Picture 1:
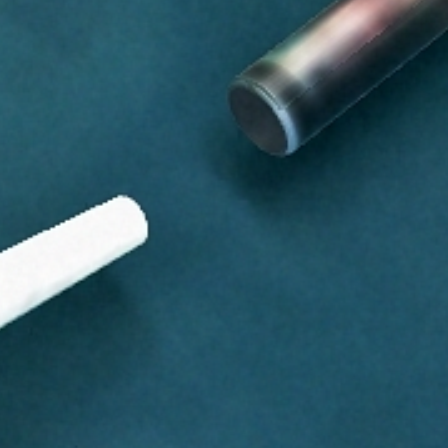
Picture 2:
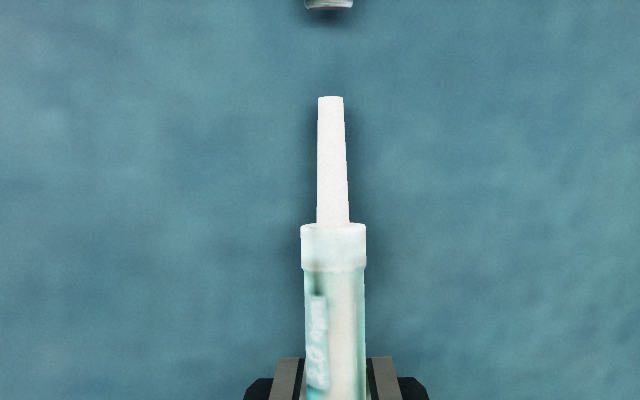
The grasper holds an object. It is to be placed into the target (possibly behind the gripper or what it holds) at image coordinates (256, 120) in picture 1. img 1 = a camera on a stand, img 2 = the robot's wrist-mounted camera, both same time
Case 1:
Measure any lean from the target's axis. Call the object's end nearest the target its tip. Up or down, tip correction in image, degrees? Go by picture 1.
Up 8.3°
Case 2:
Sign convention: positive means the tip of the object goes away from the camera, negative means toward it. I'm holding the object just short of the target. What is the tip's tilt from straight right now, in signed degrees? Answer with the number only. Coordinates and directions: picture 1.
11.8
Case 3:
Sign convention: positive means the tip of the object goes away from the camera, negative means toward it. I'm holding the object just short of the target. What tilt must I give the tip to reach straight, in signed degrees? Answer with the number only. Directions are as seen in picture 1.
-11.8
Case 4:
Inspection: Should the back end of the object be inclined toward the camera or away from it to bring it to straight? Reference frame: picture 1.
The back end should be inclined 11.8° away from the camera.
